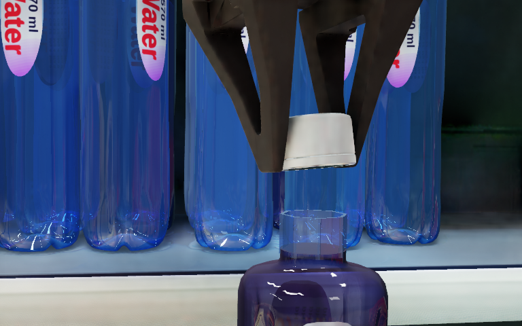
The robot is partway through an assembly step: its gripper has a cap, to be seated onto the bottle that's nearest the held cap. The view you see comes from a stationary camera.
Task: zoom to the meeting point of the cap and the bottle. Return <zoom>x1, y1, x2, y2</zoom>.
<zoom>260, 100, 410, 250</zoom>
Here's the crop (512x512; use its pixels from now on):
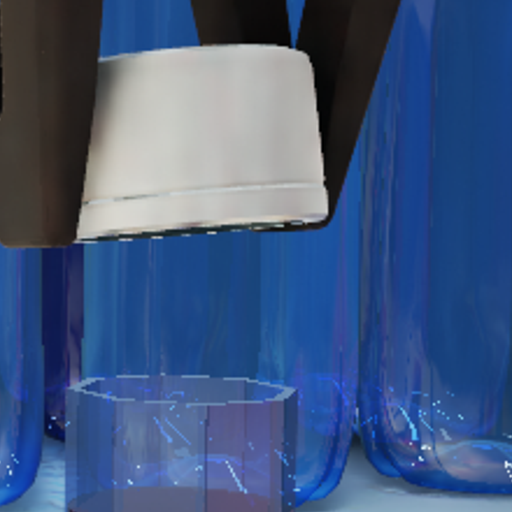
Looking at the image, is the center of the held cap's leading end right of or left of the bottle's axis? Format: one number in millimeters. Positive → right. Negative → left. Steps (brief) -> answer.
Lower end at (187, 231), bottle at (182, 388)
Gap along the axis ≈ 18.1 mm
Pushed straight on, it lands at (184, 388)
Its miss has a component of 1.8 px right
Scale that way ≈ 8.74 px/mm
Offset = 1.8 / 8.74 = 0.2 mm
=> 0.2
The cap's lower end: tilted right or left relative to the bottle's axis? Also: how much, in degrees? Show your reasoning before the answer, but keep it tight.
Lower end at (187, 231)
10 mm back along its center line: (179, 145)
If it were straight, that would be at (188, 144)
The difference has a component of 9.3 px left
At about 8.77 px/mm, that's 9.3 / 8.77 = 1.1 mm
Its back end leans asin(1.1 / 10) = 6° that way, so its lower end points right
=> right, 6°
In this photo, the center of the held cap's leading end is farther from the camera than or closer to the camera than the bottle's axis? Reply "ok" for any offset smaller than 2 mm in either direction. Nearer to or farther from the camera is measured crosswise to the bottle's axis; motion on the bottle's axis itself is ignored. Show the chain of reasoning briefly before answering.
Lower end at (187, 231), bottle at (182, 388)
Gap along the axis ≈ 18.1 mm
Pushed straight on, it lands at (184, 388)
Its miss has a component of 0.3 px farther from the camera
Scale that way ≈ 1.14 px/mm
Offset = 0.3 / 1.14 = 0.3 mm
=> ok
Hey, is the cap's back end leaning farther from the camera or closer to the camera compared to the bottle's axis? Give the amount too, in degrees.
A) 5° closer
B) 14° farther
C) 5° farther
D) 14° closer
C
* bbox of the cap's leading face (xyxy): [47, 218, 328, 243]
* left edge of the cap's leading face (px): (47, 243)
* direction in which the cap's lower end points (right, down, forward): [0.08, 1.00, -0.05]
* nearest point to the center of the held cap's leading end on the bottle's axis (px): (185, 231)
